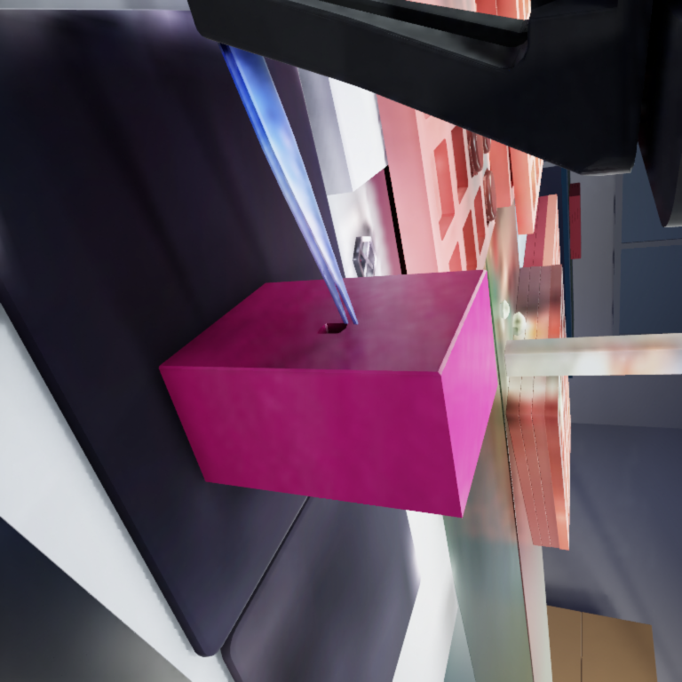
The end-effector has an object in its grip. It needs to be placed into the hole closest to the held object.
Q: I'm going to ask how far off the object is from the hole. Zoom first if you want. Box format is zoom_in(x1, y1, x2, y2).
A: zoom_in(280, 230, 420, 370)
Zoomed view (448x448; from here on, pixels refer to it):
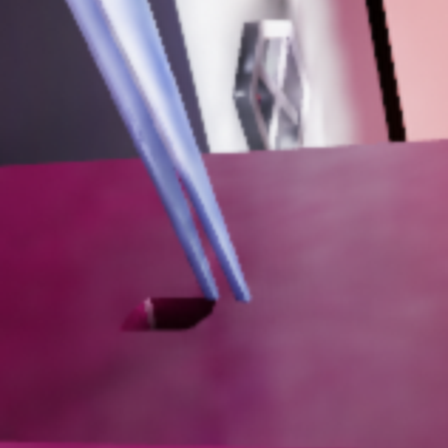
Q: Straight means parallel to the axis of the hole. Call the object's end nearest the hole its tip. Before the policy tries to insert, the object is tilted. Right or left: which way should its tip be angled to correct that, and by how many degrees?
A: Left, 8 degrees
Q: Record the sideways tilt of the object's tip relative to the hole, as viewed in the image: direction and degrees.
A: Right, 8°
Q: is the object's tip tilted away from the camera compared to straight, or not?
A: yes
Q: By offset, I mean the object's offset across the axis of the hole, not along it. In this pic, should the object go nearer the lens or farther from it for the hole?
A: Farther
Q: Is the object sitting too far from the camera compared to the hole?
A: No
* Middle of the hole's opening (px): [170, 313]
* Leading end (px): [228, 298]
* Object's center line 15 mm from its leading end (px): [165, 140]
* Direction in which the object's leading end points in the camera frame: [0.33, 0.80, 0.50]
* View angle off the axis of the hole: 66°
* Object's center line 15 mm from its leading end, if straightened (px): [190, 126]
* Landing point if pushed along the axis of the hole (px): [231, 311]
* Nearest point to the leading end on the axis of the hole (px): [166, 300]
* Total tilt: 10°
